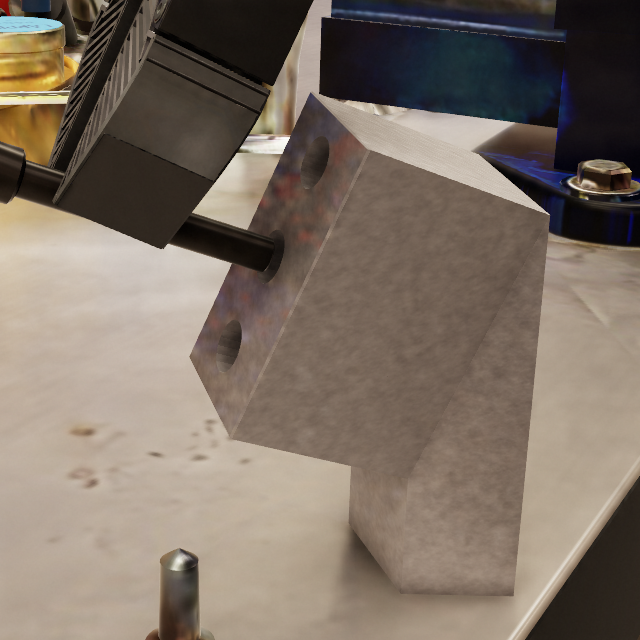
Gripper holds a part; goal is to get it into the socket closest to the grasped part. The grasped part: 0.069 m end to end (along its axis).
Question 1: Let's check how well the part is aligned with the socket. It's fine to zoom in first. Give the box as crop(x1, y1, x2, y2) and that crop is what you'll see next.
crop(160, 170, 320, 330)
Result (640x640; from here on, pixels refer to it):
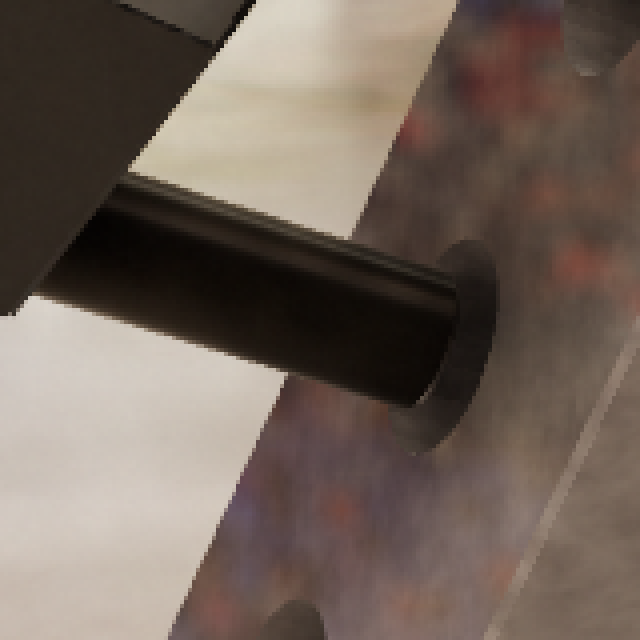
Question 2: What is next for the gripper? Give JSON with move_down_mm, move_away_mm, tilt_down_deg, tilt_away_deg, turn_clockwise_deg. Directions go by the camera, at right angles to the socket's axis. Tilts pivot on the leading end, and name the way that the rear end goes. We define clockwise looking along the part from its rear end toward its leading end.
{"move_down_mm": 0.1, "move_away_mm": -0.1, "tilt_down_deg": 0, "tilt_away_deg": -4, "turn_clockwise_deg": 0}
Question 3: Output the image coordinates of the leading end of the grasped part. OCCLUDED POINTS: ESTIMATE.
[431, 341]
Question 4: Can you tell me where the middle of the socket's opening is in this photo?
[442, 346]
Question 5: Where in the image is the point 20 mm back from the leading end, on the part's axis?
[119, 244]
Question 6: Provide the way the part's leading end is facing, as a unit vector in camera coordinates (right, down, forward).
[0.88, 0.26, 0.41]
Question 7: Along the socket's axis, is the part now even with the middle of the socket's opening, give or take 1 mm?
yes
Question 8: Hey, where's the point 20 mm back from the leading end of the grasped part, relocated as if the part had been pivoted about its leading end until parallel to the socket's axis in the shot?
[127, 249]
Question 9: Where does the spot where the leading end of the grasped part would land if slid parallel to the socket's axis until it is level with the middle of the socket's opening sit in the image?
[442, 345]
